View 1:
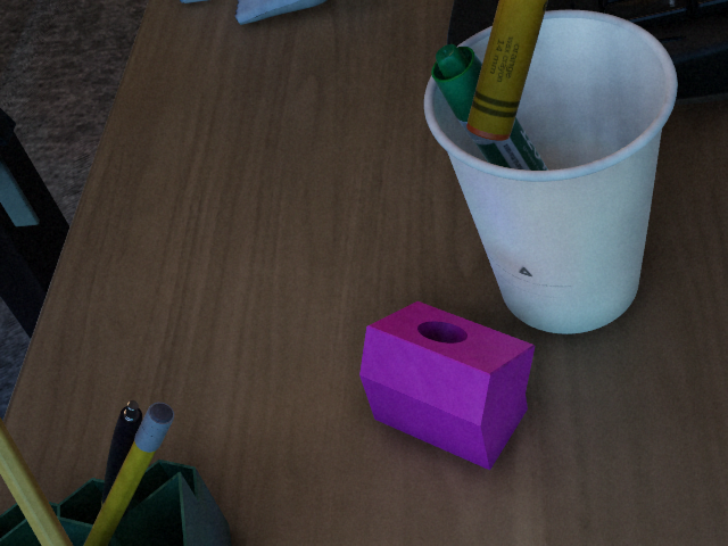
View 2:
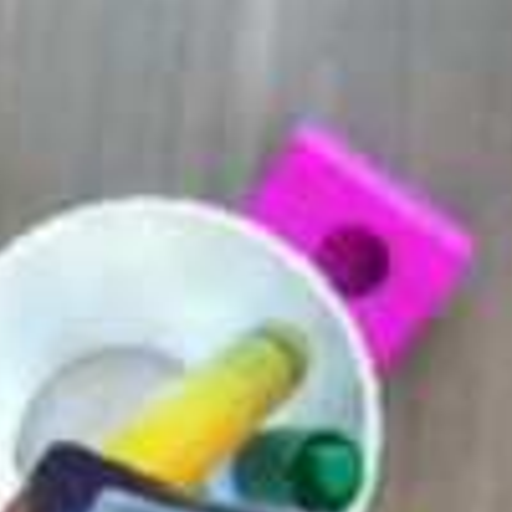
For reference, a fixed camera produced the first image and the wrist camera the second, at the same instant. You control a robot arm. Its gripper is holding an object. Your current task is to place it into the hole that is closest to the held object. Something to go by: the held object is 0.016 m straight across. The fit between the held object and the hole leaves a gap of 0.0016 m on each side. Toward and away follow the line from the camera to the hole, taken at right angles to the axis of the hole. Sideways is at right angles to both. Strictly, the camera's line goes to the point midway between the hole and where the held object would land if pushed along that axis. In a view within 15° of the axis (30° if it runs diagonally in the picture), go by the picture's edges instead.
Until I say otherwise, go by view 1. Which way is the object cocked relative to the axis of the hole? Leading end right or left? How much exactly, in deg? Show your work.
Leading end at x=487, y=133
30 mm back along its center line: x=509, y=51
If it were straight, that would be at x=502, y=48
The difference has a component of 7.5 px right
At about 2.92 px/mm, that's 7.5 / 2.92 = 2.6 mm
Its back end leans asin(2.6 / 30) = 5° that way, so its leading end points left
Final answer: Left, 5°
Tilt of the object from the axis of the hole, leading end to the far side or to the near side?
Far side
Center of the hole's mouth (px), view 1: x=442, y=332
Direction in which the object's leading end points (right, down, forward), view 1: [-0.21, 0.88, 0.42]
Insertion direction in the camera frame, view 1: [-0.13, 0.92, 0.36]
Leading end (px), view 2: x=272, y=356
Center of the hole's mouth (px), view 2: x=351, y=262
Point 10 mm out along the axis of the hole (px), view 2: x=345, y=272
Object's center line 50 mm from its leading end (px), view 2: x=187, y=430
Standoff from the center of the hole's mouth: 78.8 mm
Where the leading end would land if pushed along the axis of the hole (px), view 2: x=337, y=257
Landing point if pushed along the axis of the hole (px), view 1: x=452, y=334
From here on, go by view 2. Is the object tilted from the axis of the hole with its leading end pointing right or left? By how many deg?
Right, 6°
